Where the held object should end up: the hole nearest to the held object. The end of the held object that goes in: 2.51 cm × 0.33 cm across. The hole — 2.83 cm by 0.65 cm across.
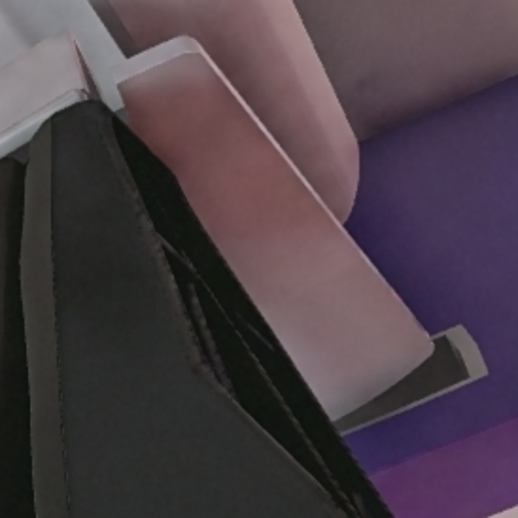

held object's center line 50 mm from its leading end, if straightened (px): [175, 166]
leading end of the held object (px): [342, 405]
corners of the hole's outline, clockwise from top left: [222, 424], [452, 331], [471, 380], [235, 474]
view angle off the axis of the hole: 26.9 degrees
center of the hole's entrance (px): [344, 403]
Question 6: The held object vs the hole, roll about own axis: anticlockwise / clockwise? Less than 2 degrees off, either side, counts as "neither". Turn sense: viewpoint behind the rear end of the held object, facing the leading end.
anticlockwise
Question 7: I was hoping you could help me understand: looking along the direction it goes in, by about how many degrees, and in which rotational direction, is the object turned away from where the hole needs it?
4.5° counterclockwise
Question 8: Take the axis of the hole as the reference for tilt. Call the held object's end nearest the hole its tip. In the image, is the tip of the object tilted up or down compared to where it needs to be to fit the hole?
up
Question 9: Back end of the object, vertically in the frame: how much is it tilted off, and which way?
2.2°, down
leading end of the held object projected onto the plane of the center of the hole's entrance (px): [343, 407]
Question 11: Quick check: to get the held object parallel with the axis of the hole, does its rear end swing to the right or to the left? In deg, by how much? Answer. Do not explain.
right, 5.5 degrees
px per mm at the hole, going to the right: 8.7
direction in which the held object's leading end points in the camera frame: [0.37, 0.39, 0.84]
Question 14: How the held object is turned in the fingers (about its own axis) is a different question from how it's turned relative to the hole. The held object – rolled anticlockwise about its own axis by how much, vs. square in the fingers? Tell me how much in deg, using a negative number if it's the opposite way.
2.1
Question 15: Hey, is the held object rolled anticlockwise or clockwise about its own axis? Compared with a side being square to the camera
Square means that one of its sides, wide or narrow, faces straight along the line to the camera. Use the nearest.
clockwise
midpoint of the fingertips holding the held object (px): [70, 196]
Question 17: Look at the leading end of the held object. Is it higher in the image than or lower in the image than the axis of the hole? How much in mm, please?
0 mm
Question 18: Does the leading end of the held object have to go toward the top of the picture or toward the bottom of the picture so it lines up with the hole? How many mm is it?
0 mm
